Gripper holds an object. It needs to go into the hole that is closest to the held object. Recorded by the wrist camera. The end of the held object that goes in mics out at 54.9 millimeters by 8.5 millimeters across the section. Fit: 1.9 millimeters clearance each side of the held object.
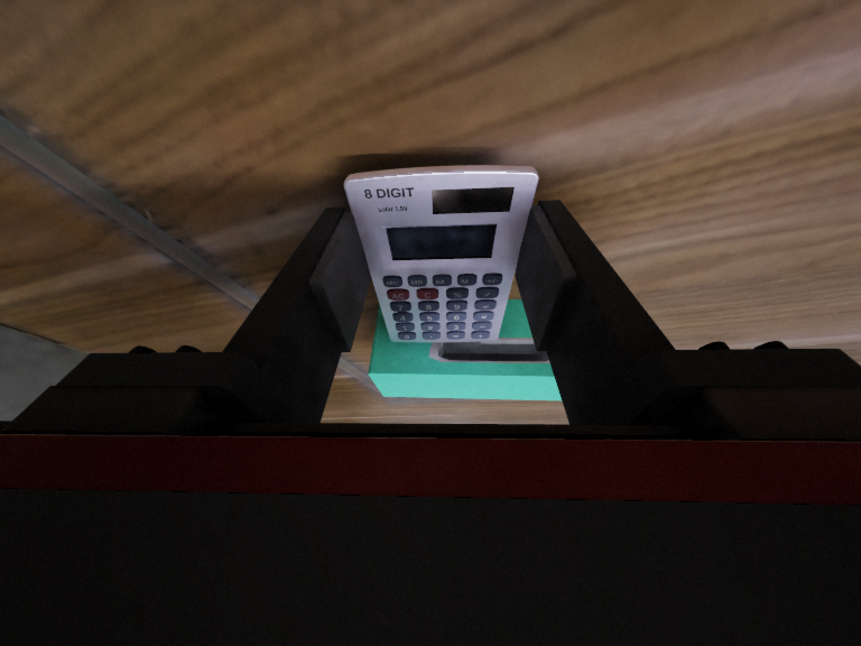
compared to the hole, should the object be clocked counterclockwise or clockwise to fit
clockwise
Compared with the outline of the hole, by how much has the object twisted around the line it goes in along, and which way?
Anticlockwise, 1.6°.
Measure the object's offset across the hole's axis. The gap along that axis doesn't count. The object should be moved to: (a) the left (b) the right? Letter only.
b
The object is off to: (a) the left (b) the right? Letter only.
a
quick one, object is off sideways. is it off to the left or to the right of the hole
to the left
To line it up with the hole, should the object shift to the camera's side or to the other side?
the camera's side
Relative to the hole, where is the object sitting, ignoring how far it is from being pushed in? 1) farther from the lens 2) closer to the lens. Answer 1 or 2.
1
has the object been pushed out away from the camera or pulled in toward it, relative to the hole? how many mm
pushed out away from the camera, 1.9 mm
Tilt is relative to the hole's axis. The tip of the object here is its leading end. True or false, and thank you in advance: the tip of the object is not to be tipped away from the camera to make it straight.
False
